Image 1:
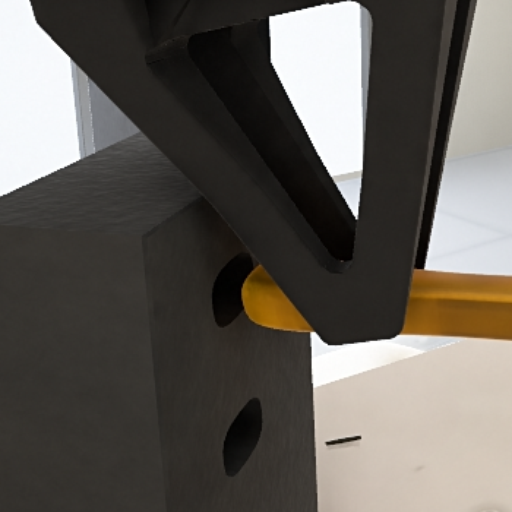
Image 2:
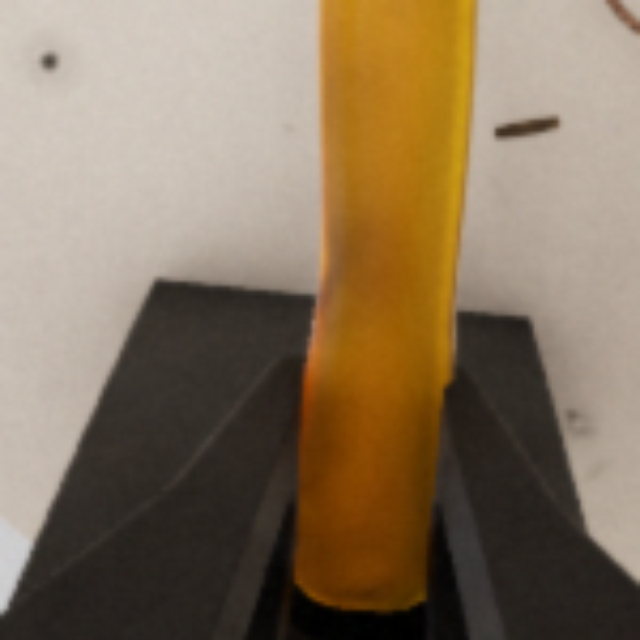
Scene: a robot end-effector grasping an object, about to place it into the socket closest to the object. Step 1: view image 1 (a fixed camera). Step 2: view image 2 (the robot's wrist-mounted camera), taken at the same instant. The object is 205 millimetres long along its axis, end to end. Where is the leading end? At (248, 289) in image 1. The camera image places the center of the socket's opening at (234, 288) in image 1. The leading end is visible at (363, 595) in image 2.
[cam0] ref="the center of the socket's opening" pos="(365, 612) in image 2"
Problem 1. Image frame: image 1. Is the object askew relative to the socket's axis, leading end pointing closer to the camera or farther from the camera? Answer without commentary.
Closer
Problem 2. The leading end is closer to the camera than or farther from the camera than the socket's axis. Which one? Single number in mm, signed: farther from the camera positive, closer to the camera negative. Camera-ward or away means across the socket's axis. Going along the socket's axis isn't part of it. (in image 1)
0.5
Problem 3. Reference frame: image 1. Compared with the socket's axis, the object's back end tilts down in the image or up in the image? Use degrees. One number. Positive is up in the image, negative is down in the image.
1
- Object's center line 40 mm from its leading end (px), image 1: (457, 303)
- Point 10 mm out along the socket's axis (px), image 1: (283, 293)
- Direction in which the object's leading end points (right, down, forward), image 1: [-0.98, -0.04, 0.21]
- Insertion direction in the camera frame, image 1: [-0.96, -0.05, 0.26]
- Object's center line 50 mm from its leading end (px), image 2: (388, 204)
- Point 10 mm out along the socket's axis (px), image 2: (374, 550)
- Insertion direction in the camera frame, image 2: [-0.11, 0.91, 0.39]
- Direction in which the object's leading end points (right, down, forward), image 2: [-0.06, 0.92, 0.40]
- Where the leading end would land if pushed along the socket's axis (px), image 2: (361, 611)
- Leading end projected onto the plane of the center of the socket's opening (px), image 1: (235, 288)
